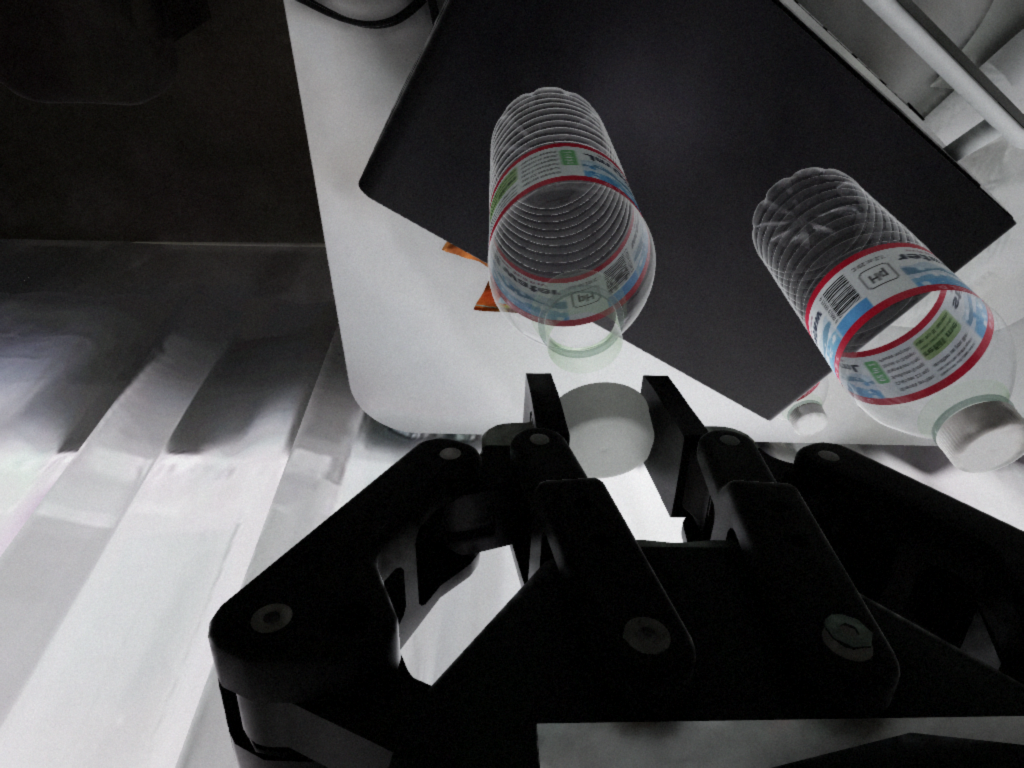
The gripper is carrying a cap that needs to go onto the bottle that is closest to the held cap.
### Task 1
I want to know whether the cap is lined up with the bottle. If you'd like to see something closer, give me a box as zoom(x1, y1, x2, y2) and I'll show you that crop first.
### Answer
zoom(440, 280, 700, 540)
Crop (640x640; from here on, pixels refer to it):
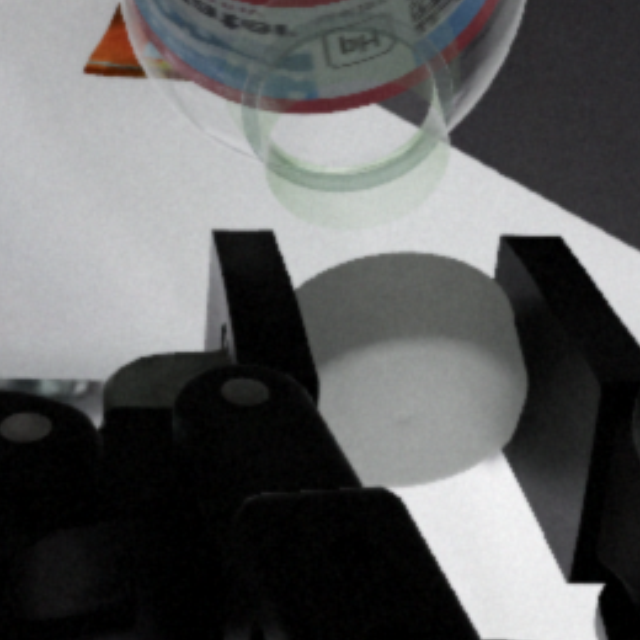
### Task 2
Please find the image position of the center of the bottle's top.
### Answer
[347, 109]
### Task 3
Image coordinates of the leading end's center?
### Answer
[388, 339]
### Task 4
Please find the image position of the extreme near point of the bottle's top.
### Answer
[332, 19]
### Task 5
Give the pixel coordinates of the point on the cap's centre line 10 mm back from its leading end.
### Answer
[401, 410]
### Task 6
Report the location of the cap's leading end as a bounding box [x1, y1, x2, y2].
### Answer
[264, 252, 513, 416]
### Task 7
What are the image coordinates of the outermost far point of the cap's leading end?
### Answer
[401, 414]
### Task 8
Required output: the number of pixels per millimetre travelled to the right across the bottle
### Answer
7.5
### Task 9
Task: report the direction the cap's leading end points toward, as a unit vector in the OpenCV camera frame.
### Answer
[-0.04, -0.71, 0.70]
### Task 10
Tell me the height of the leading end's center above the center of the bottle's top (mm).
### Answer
45.3 mm
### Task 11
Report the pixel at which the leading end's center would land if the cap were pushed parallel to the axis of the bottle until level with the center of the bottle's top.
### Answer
[348, 107]
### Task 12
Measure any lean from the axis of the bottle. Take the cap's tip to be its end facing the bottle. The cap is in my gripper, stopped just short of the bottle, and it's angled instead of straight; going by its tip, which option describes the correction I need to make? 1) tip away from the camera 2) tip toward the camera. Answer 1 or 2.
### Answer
1
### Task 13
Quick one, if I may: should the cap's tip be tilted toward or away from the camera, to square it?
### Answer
Away
